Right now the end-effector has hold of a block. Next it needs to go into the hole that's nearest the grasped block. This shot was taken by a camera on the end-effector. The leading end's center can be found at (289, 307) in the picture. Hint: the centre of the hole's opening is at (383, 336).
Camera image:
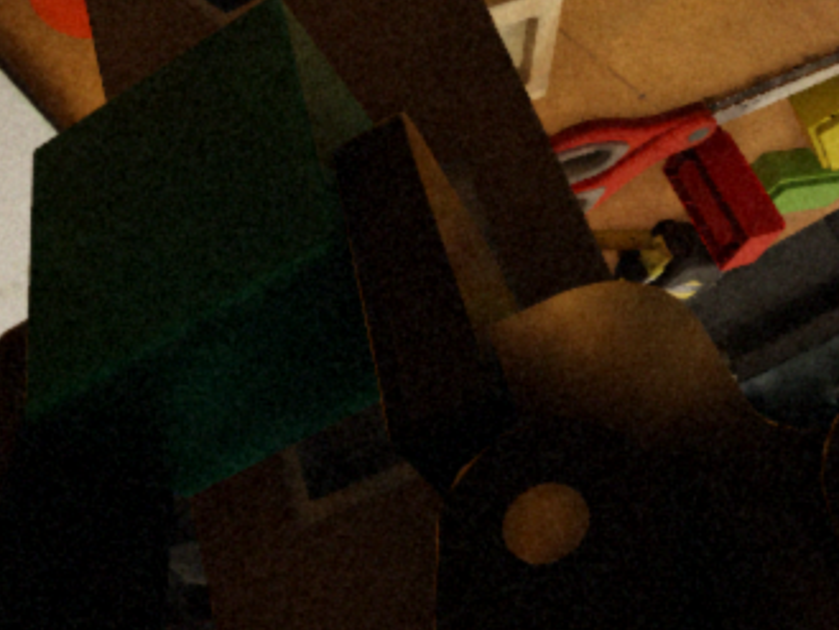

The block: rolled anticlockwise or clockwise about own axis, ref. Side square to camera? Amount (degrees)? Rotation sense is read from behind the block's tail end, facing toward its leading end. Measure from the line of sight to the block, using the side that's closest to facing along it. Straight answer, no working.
clockwise, 31°
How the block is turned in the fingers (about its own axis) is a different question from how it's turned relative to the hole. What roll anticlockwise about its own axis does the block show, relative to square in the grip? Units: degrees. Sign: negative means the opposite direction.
-1
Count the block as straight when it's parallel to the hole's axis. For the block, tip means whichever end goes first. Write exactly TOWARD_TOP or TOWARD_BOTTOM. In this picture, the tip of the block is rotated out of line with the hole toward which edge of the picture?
TOWARD_BOTTOM
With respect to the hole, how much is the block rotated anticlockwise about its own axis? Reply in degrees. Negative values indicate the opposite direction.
0
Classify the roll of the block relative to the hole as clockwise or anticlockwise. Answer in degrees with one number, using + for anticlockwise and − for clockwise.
0
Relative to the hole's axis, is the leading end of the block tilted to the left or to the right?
right
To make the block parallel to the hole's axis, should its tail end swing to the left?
no
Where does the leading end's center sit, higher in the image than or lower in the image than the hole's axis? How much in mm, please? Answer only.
lower, 3.6 mm
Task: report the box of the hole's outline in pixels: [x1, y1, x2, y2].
[248, 181, 544, 500]
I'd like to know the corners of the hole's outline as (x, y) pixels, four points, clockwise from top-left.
(248, 271), (452, 181), (544, 413), (309, 500)
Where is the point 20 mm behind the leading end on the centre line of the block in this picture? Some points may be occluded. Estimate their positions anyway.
(178, 214)
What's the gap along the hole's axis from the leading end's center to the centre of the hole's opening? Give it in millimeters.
25.7 mm
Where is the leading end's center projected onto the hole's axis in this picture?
(314, 273)
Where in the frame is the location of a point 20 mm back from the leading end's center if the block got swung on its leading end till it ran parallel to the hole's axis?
(204, 241)
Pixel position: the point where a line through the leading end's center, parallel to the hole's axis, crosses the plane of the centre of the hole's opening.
(362, 364)
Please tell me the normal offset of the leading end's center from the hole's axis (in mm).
4.7 mm
